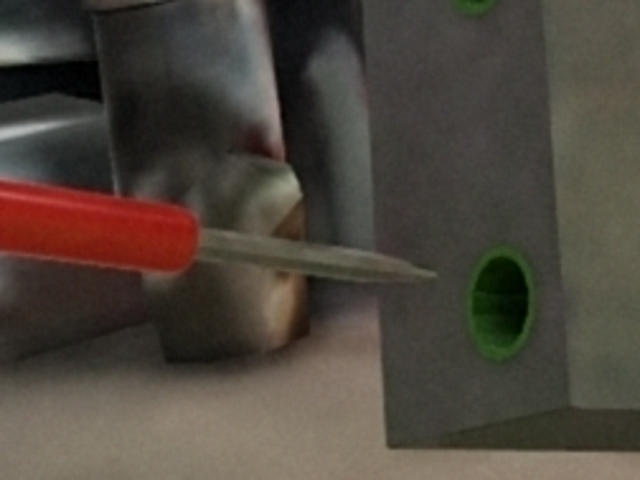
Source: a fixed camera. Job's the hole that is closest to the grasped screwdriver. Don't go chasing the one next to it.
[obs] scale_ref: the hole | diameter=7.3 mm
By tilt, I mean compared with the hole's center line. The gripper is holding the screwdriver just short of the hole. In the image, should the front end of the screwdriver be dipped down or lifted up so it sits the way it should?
up
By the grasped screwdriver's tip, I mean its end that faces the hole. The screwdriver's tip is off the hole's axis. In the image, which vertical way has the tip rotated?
Down
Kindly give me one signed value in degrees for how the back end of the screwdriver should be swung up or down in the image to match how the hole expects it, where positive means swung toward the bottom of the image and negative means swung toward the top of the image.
+3°
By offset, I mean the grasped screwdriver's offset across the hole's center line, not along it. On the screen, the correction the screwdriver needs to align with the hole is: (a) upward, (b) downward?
(b) downward
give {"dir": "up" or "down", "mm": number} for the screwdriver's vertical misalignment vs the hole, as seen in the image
{"dir": "up", "mm": 2}
